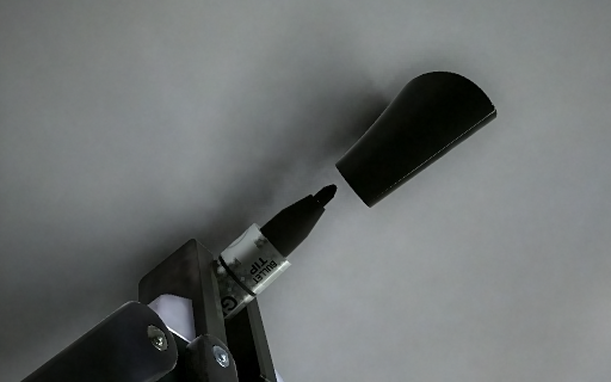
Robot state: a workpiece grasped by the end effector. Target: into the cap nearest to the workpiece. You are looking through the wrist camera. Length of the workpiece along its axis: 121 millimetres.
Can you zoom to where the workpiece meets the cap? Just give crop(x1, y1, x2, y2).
crop(250, 120, 400, 270)
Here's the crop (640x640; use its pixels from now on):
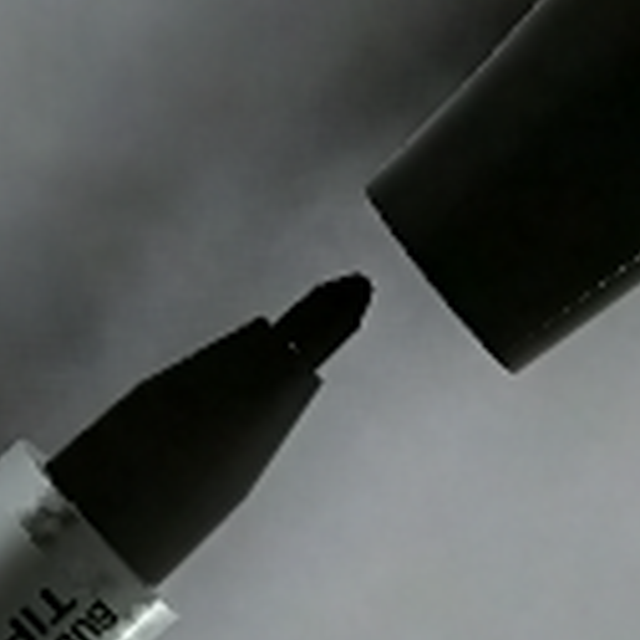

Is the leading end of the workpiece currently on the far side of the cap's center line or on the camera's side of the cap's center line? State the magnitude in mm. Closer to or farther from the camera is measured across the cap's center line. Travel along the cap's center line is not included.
Can't tell exactly from this view: somewhere between 0.0 mm and 16.0 mm to the far side. I'd look again from closer, or from another side.

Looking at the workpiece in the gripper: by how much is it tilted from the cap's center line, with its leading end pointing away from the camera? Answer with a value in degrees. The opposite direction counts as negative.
11

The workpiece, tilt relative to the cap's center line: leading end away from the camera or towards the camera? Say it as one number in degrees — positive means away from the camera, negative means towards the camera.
11

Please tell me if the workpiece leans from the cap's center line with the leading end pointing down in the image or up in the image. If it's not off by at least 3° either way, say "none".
Up

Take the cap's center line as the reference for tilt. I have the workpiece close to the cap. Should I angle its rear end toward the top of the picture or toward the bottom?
Top

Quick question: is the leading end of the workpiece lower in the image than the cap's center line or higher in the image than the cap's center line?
Higher

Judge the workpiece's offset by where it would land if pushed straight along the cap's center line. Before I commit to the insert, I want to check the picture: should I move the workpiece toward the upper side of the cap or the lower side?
Move it toward the lower side in the picture.
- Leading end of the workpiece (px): (369, 278)
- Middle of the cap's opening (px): (440, 279)
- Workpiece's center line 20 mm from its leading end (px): (144, 486)
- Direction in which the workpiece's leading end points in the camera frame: [0.74, -0.67, 0.03]
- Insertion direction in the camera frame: [0.77, -0.62, -0.16]
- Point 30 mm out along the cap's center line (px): (84, 566)
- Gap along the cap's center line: 3.9 mm
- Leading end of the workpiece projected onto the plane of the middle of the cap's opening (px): (415, 240)
